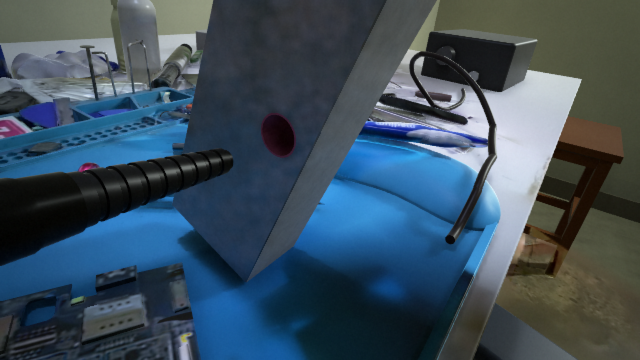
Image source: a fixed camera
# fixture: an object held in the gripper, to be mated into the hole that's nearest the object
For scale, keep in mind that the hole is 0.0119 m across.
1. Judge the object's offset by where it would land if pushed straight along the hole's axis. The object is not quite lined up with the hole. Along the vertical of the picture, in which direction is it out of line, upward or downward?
Downward
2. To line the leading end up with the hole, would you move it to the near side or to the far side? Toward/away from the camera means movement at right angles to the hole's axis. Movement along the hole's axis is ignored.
Near side
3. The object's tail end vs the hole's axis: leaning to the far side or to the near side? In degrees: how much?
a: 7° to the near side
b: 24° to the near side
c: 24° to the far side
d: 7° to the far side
a
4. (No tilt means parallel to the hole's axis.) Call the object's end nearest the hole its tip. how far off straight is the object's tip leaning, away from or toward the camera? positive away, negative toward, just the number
+7°
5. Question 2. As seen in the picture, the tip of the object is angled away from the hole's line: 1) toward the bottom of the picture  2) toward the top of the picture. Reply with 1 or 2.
1
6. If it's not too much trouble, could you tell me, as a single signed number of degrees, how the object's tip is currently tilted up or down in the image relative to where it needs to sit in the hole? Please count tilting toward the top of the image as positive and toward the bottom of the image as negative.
-5°
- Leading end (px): [226, 159]
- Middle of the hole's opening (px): [277, 135]
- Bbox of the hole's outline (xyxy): [262, 114, 294, 155]
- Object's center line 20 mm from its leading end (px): [154, 179]
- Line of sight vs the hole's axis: 45°
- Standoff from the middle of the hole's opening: 18.7 mm
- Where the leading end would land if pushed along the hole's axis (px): [276, 139]
